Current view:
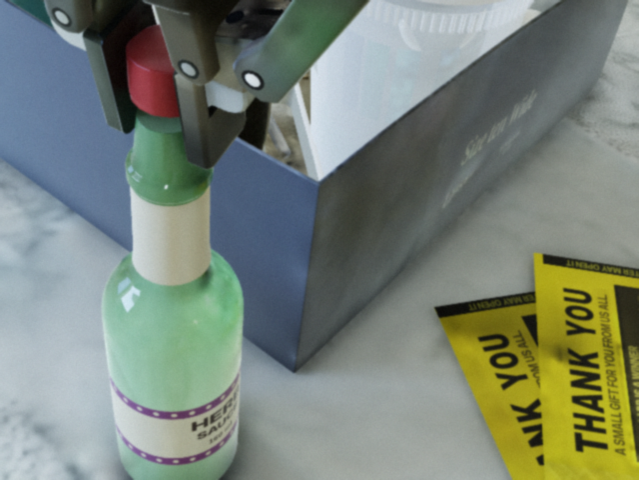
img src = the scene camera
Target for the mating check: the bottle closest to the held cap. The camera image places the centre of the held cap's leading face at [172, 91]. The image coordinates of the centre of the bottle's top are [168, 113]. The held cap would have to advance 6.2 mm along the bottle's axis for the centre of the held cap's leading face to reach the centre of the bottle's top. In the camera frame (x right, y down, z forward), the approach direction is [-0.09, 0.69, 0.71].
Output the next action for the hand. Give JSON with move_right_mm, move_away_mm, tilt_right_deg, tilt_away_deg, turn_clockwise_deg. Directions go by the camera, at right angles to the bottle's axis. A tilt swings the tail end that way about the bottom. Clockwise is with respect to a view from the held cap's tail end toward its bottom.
{"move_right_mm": -1.2, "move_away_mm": -1.6, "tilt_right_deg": 0, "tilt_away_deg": 0, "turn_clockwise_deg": 0}
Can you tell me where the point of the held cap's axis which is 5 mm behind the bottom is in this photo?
[171, 77]
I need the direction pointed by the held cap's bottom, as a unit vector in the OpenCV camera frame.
[-0.10, 0.69, 0.71]
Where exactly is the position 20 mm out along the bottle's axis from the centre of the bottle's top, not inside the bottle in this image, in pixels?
[166, 53]
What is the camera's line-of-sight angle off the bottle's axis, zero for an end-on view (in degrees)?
52
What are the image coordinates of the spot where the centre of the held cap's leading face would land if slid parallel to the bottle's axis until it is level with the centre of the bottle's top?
[172, 109]
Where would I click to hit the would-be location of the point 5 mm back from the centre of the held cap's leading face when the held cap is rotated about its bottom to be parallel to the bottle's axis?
[171, 77]
